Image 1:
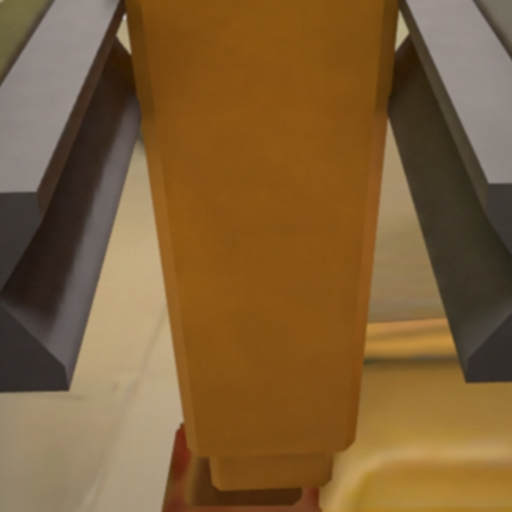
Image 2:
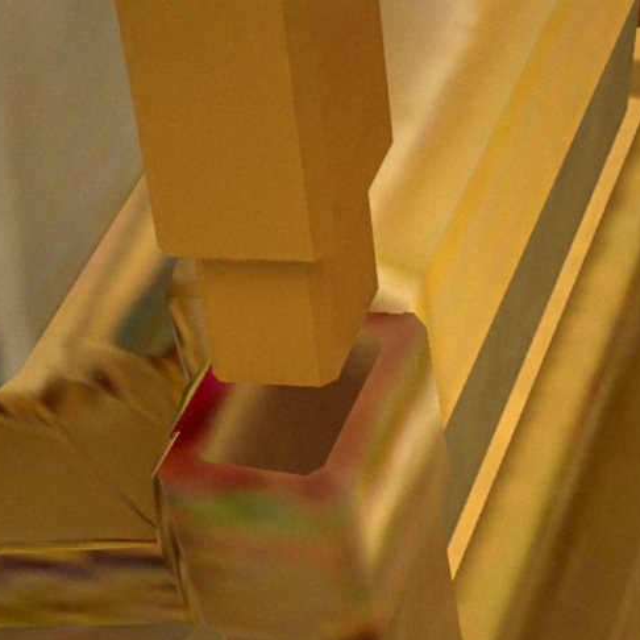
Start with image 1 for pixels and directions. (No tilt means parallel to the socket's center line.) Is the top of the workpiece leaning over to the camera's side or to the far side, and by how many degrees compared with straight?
To the camera's side, 4 degrees.
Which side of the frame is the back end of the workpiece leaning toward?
Right
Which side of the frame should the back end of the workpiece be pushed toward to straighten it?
Left
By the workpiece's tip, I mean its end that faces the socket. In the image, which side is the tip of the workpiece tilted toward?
Left
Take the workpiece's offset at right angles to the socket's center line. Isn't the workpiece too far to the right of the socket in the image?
Yes
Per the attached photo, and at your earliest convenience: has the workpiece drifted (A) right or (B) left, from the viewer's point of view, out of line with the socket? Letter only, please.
A
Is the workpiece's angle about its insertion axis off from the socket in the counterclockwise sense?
Yes.
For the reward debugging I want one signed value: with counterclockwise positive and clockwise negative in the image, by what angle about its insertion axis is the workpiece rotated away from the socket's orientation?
7°
